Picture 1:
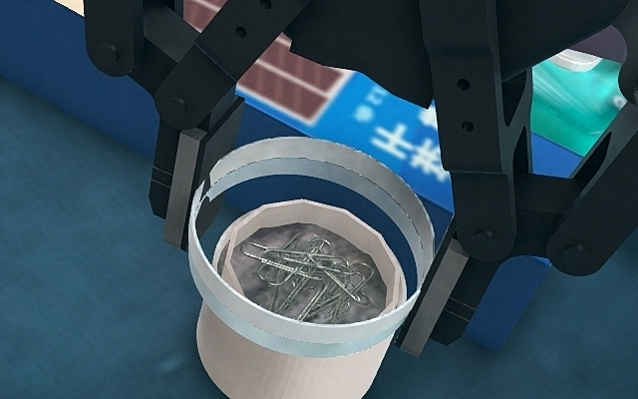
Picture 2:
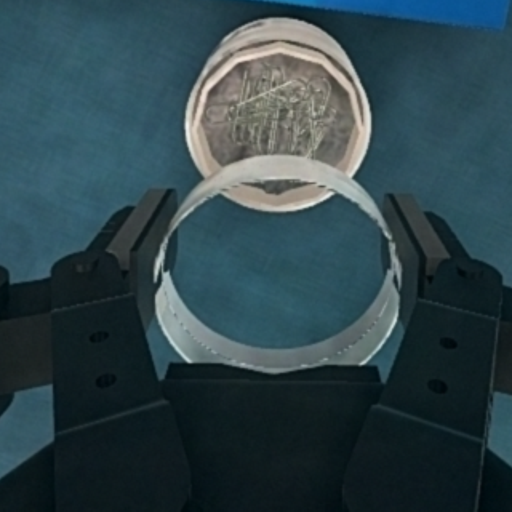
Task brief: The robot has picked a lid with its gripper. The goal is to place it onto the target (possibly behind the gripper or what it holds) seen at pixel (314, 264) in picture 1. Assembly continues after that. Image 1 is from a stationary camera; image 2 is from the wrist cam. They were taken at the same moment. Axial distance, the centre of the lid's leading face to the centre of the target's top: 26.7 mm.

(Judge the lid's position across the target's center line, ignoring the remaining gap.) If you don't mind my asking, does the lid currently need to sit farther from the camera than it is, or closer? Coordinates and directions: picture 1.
farther
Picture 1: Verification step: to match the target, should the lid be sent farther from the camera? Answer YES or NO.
YES
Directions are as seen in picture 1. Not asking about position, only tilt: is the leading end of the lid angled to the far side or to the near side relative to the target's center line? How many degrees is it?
2° to the far side
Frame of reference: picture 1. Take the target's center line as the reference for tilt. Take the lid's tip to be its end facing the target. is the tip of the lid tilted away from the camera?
yes
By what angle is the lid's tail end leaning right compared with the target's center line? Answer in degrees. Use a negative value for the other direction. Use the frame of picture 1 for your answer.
-1
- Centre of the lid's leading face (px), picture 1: (305, 259)
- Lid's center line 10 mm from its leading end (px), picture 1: (312, 233)
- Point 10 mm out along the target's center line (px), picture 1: (322, 241)
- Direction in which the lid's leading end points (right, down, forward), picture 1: [-0.20, 0.66, 0.72]
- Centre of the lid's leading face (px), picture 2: (278, 256)
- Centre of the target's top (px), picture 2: (278, 132)
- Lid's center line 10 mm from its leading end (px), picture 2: (278, 282)
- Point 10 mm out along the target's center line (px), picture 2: (278, 145)
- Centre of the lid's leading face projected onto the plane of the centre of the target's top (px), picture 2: (278, 205)
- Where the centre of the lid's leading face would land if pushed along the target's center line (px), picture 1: (283, 324)
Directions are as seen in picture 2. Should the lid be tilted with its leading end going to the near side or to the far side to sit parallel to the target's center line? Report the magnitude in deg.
2° to the far side
